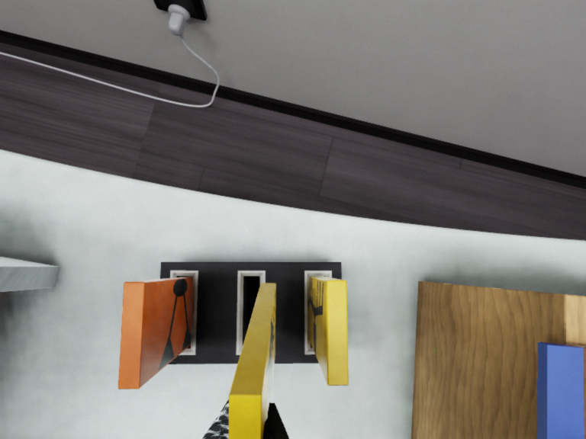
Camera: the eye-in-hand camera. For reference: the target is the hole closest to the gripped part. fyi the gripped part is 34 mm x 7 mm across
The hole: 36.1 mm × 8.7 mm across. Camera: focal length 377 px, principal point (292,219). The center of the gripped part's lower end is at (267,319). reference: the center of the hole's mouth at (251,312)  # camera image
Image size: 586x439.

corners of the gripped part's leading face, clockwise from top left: (260,282), (276,282), (275,355), (260,354)
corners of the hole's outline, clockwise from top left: (241,274), (261,274), (261,350), (240,351)
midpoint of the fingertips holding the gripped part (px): (253,421)
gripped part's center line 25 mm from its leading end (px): (264,341)
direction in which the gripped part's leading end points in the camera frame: [-0.01, -0.09, 1.00]
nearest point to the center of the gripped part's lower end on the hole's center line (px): (248,316)
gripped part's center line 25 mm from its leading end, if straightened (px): (265,327)
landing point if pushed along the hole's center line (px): (269,314)
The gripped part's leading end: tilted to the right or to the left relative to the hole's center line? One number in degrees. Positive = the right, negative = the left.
1.1
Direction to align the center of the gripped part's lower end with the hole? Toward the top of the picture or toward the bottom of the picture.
up
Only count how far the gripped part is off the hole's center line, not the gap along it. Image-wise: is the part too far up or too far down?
Too far down
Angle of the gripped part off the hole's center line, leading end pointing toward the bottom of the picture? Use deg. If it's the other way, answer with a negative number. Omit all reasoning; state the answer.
-12.6
